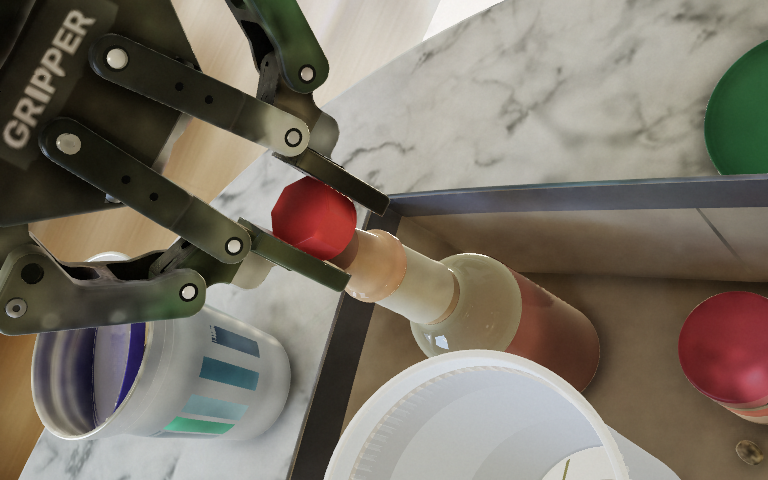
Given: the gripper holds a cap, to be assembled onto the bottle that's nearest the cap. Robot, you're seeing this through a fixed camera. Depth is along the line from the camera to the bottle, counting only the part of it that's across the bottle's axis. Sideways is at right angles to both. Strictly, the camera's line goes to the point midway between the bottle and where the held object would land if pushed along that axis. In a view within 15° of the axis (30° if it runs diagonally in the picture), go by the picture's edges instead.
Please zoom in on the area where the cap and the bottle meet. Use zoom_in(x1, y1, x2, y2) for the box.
zoom_in(260, 150, 400, 290)
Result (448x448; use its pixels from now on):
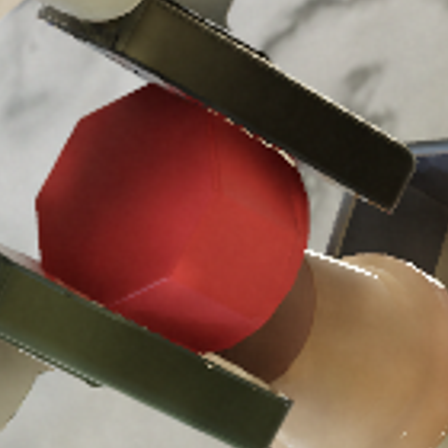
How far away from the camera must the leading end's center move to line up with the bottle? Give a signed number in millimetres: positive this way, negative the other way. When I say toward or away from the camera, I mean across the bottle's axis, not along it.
3
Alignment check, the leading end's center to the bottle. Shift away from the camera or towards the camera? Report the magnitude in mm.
3 mm away
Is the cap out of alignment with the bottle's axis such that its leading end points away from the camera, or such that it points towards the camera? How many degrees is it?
1 deg towards
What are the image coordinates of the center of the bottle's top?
[249, 316]
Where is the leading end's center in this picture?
[217, 246]
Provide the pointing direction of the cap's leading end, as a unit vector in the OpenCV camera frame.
[0.58, 0.32, 0.75]
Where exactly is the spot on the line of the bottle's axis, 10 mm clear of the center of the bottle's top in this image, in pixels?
[190, 287]
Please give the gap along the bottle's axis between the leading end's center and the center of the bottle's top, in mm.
13
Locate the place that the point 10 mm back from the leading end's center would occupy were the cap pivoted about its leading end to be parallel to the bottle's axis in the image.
[156, 214]
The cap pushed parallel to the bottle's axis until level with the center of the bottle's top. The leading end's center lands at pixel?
[290, 284]
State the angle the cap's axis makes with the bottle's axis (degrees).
1
